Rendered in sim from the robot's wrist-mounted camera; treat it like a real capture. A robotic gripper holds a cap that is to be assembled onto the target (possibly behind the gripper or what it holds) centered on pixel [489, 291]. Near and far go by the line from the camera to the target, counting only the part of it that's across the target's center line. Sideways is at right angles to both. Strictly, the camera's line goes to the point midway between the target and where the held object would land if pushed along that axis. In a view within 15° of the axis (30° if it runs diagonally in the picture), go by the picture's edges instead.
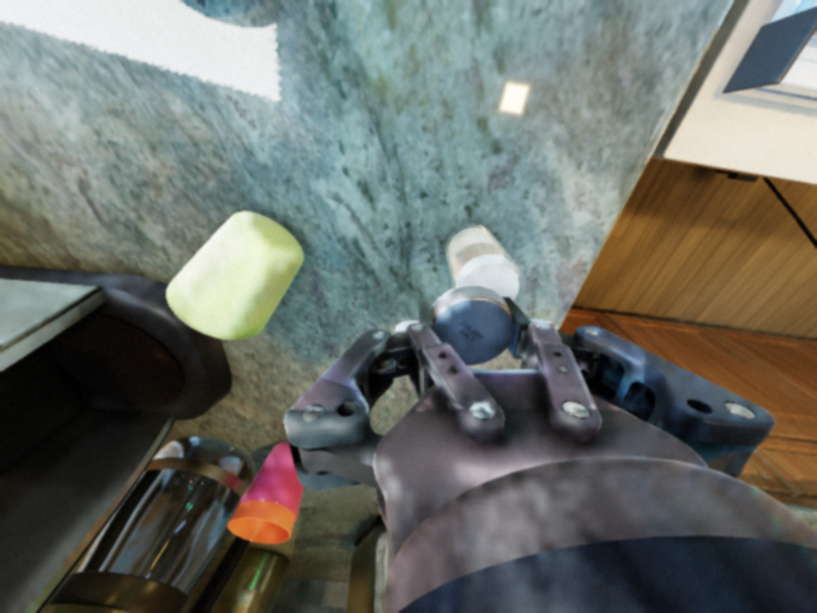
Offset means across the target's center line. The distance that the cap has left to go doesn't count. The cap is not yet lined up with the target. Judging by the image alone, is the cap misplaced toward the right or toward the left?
Toward the left
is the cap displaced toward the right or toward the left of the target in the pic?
toward the left
